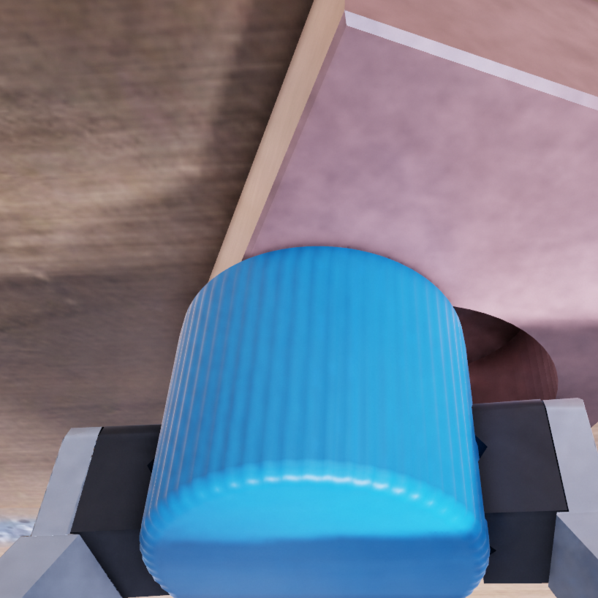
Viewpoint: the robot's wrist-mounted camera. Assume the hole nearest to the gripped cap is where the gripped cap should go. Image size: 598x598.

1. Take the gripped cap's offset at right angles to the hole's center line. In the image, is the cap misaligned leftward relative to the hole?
Yes
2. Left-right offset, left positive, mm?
14 mm
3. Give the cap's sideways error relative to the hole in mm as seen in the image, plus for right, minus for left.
-14 mm
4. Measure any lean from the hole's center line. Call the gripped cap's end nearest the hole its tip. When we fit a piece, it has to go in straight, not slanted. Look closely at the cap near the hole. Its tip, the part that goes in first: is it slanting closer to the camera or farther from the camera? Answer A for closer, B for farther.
B
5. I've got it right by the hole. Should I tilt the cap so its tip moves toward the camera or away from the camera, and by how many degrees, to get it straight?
Tip toward the camera, 4°
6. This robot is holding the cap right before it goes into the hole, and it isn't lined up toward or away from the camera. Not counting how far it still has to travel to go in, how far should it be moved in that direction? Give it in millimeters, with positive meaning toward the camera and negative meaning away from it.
-15 mm
